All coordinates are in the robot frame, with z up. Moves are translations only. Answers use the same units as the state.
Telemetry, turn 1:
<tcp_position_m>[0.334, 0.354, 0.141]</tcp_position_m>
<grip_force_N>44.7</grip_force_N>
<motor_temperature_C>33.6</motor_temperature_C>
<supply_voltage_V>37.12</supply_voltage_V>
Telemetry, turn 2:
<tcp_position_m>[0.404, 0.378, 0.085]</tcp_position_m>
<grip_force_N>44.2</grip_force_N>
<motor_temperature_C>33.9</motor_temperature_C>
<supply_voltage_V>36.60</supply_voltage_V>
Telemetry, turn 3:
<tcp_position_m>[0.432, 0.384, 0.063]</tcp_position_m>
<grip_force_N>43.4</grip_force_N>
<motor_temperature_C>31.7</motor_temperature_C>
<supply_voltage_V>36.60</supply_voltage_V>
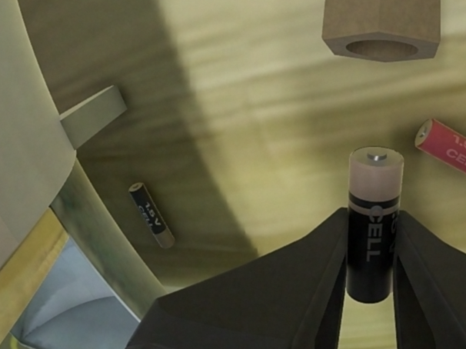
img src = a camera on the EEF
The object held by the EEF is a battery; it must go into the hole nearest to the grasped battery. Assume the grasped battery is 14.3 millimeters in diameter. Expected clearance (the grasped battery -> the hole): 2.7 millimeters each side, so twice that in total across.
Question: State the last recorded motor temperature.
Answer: 31.7 C
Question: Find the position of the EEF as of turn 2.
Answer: [0.404, 0.378, 0.085]
